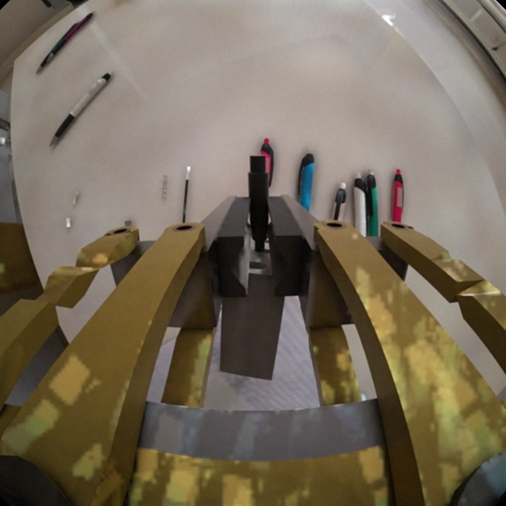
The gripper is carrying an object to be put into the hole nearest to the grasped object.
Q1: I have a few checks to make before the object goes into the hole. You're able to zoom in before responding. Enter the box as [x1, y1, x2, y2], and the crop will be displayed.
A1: [220, 170, 320, 270]
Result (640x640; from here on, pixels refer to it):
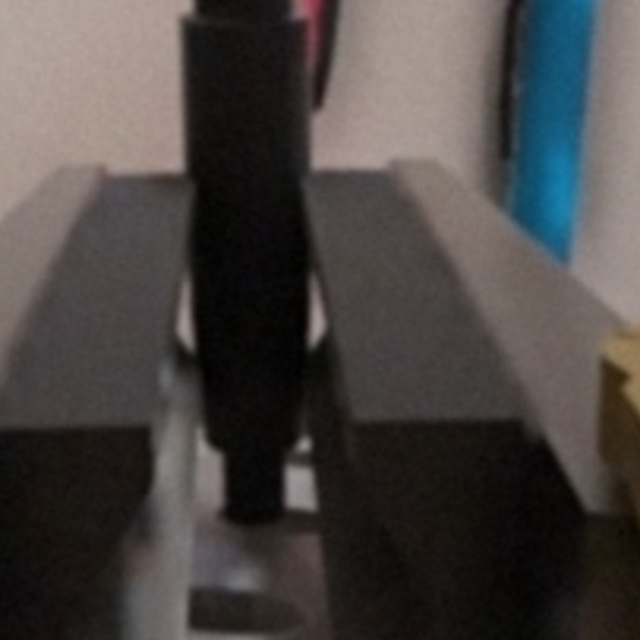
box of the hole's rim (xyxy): [213, 503, 344, 535]
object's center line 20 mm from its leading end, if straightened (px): [274, 294]
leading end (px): [255, 512]
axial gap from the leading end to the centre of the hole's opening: 1 mm
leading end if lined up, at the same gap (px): [280, 510]
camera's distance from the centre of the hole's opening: 14.3 cm
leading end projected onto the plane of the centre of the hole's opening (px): [254, 521]
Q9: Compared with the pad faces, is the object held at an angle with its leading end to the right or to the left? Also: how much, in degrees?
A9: 0°
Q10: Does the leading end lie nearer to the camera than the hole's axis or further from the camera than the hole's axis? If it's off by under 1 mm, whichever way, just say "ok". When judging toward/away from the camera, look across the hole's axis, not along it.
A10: nearer
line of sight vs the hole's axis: 77°
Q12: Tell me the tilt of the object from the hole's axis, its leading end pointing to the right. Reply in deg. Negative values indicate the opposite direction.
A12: 6
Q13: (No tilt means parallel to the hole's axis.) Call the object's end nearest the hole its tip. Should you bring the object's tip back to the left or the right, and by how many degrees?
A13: The left, 6°
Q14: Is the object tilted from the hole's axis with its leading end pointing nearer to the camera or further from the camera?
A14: further
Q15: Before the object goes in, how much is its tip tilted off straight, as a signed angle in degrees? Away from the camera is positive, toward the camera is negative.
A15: +13°
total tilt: 15°
